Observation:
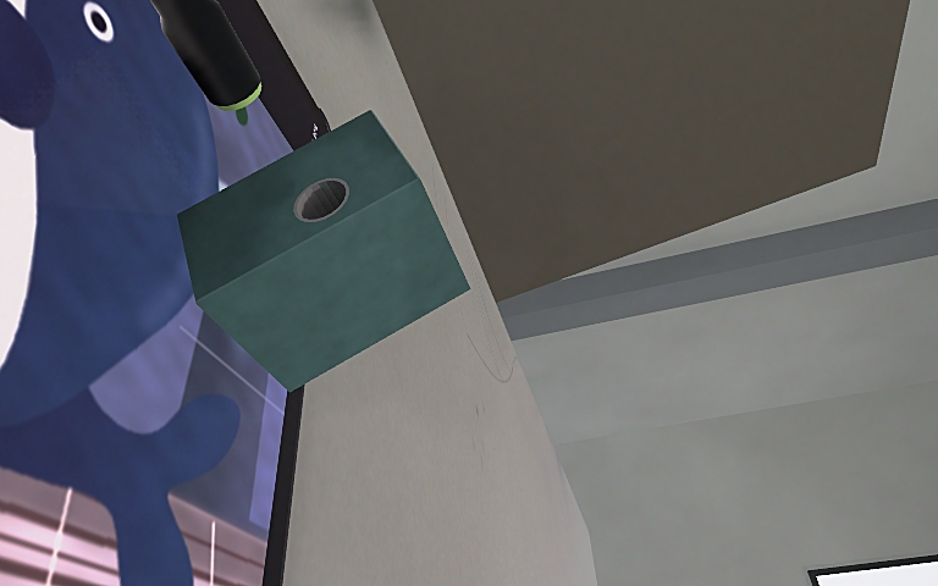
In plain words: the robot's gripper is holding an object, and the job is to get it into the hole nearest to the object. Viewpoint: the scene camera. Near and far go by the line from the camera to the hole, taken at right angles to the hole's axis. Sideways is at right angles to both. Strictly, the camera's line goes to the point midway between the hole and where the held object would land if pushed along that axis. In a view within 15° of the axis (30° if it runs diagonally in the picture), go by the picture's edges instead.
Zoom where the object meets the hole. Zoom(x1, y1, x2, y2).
zoom(110, 0, 550, 440)
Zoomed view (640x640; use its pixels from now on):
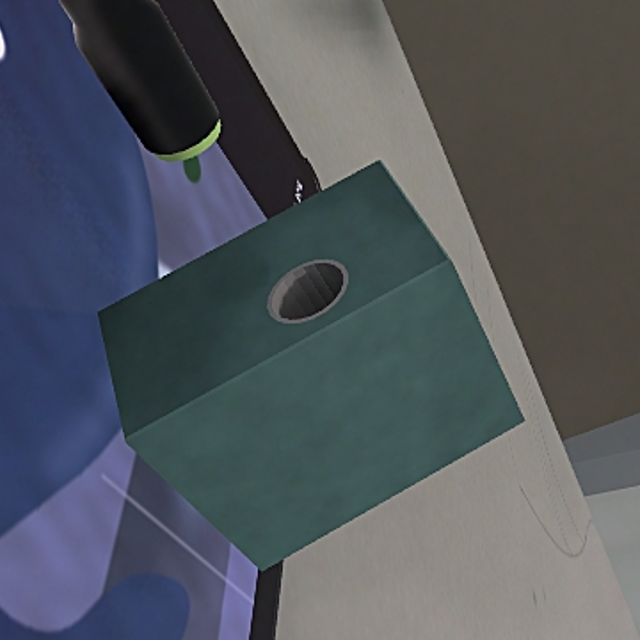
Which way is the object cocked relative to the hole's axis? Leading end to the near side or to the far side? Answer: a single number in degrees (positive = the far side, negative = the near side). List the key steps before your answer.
Leading end at [186, 136]
10 mm back along its center line: [140, 61]
If it were straight, that would be at [135, 59]
The difference has a component of 3.9 px to the near side
At about 3.84 px/mm, that's 3.9 / 3.84 = 1.0 mm
Its rear end leans asin(1.0 / 10) = 6° that way, so its leading end points to the far side
Answer: +6
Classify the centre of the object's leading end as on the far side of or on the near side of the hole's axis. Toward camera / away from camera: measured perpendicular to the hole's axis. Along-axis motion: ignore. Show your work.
Leading end at [186, 136], hole at [307, 290]
Gap along the axis ≈ 34.6 mm
Pushed straight in, it lands at [319, 334]
Its miss has a component of 43.3 px to the near side
Scale that way ≈ 4.2 px/mm
Offset = 43.3 / 4.2 = 10.3 mm
Answer: near side
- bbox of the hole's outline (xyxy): [272, 263, 343, 319]
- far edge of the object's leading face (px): [174, 117]
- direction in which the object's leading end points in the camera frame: [0.19, 0.54, 0.82]
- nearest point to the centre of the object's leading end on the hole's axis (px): [180, 94]
